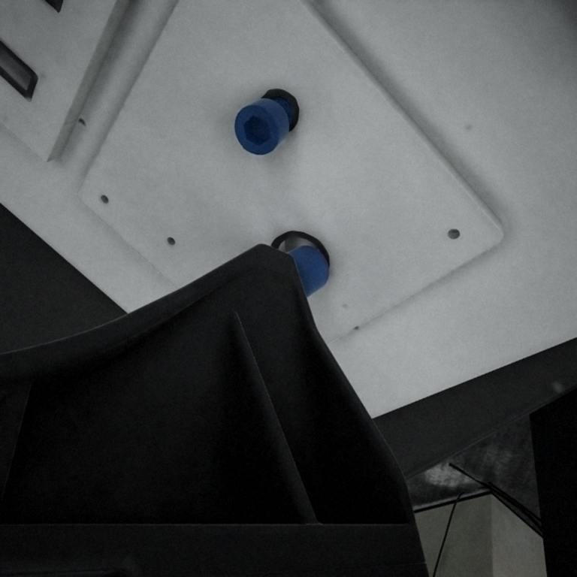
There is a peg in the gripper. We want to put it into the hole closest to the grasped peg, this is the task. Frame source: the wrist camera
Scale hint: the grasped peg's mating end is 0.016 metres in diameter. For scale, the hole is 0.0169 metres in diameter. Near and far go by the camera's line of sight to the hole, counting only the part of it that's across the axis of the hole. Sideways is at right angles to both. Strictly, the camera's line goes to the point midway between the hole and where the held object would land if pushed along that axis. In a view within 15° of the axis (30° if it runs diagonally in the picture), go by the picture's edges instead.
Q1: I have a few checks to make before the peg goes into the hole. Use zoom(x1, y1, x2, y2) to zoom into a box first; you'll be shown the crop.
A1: zoom(220, 200, 370, 350)
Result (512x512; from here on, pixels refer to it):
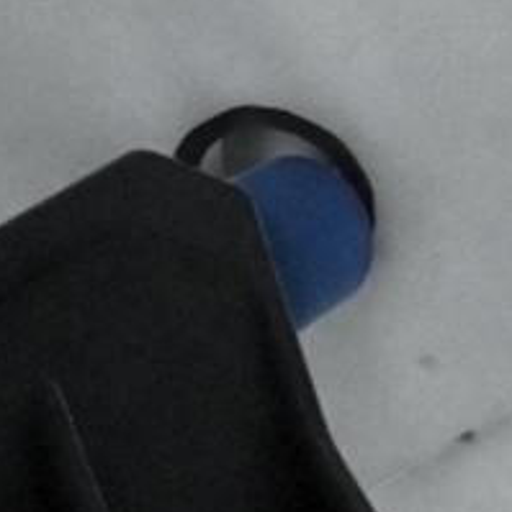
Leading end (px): (303, 232)
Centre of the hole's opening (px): (272, 202)
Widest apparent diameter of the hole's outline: 166 px
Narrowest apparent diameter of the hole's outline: 134 px
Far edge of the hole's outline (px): (239, 258)
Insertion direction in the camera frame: [0.33, -0.55, 0.76]
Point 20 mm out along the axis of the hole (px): (204, 310)
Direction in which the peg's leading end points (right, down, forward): [0.53, -0.32, 0.79]
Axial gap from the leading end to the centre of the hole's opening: 5 mm
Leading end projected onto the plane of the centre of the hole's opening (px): (319, 206)
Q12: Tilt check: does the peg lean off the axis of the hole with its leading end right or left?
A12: Right
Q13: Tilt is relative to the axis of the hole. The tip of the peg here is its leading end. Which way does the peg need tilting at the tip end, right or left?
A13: Left
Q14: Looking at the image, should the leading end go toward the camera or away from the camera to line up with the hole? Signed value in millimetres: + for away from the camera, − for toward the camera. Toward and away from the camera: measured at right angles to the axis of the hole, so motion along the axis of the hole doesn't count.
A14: 3
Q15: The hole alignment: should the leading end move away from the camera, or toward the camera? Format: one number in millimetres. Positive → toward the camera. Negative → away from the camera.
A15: -3
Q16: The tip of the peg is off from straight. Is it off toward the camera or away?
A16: away
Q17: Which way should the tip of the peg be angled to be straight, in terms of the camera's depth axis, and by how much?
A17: Toward the camera, 6°
